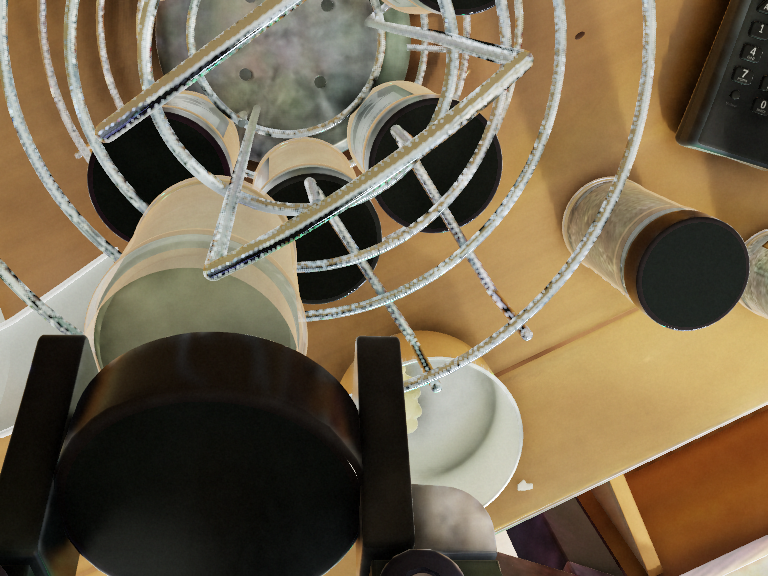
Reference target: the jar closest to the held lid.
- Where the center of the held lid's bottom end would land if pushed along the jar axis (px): (231, 351)
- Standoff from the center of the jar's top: 4.03 cm
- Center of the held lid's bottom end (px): (221, 446)
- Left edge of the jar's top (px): (99, 332)
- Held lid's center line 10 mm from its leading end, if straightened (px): (217, 478)
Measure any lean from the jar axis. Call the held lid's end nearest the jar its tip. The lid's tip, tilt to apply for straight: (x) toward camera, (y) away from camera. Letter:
y
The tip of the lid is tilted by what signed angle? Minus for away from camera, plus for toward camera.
+17°
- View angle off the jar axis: 21°
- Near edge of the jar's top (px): (210, 256)
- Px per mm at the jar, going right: 5.2
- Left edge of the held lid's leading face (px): (71, 427)
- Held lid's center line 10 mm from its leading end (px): (214, 494)
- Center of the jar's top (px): (196, 346)
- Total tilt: 17°
